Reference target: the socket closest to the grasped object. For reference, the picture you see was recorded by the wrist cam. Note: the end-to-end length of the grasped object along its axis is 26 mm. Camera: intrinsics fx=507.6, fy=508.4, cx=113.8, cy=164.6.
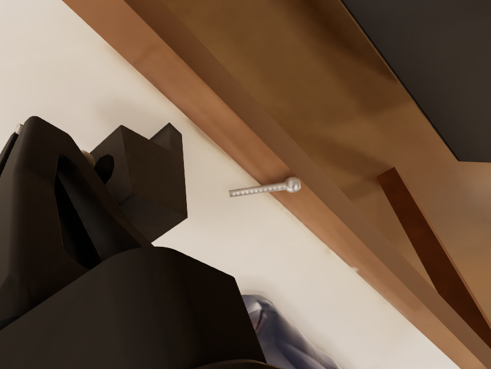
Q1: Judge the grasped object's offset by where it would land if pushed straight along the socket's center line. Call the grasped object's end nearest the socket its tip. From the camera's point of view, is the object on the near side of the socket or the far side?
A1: The far side.

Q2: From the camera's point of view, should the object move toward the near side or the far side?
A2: Toward the near side.
